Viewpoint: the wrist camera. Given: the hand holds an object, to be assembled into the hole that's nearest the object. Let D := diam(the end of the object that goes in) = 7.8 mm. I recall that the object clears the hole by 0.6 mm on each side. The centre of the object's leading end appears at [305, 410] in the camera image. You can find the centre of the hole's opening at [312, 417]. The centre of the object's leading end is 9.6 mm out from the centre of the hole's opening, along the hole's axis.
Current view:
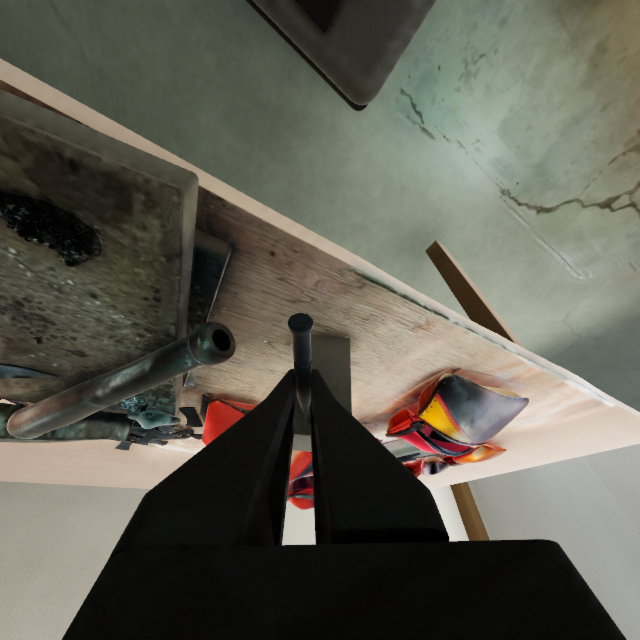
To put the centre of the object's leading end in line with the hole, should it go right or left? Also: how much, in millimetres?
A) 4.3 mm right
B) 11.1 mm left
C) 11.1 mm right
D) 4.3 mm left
A
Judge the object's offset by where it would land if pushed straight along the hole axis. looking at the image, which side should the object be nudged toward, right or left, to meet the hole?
right
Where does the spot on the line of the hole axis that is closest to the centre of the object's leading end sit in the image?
[312, 410]
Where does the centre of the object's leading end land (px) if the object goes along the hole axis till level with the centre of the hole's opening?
[305, 417]
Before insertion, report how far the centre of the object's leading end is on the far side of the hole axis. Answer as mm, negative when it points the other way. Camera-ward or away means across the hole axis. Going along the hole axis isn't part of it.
-0.4
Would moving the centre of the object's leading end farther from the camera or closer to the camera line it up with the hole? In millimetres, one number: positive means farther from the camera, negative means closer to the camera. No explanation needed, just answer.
0.4
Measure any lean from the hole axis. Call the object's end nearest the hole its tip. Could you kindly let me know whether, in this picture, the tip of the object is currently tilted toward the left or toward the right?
The tip is tilted toward the right.
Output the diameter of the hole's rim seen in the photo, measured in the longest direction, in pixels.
15
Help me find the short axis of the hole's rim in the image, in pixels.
14
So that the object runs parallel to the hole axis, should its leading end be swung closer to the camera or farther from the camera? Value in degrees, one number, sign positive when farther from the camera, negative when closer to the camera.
-1
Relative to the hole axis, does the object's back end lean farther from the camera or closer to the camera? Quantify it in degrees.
1° closer
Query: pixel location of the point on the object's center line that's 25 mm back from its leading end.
[304, 391]
